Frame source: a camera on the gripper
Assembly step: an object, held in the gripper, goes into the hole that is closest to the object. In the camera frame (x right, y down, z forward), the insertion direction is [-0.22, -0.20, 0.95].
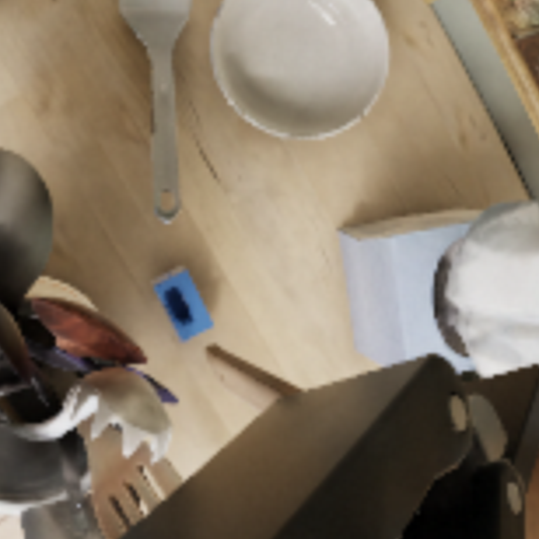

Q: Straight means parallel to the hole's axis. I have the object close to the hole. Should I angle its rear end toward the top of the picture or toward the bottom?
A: Bottom
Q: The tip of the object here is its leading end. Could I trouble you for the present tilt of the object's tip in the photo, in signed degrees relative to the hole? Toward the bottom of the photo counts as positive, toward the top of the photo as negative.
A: +4.2°
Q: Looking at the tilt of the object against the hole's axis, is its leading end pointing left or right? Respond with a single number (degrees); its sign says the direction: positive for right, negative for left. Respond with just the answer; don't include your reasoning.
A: -6.0
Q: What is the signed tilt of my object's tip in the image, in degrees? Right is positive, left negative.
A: -6.0°
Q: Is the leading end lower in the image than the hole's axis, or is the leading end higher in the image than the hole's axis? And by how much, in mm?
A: Hard to tell from this view: probably between 10.0 mm higher and 2.0 mm lower. I'd look again from closer, or from another side.
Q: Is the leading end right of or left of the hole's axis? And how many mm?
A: Hard to tell from this view: probably between 6.0 mm left and 6.0 mm right. A closer look or another angle would help.
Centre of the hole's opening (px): (179, 306)
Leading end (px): (217, 365)
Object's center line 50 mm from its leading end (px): (243, 380)
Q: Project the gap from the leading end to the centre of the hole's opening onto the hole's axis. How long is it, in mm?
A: Unclear when looking along the axis: roughly 198 to 264 mm. A look from the side would help.
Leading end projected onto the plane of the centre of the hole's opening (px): (178, 304)
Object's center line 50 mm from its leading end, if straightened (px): (233, 388)
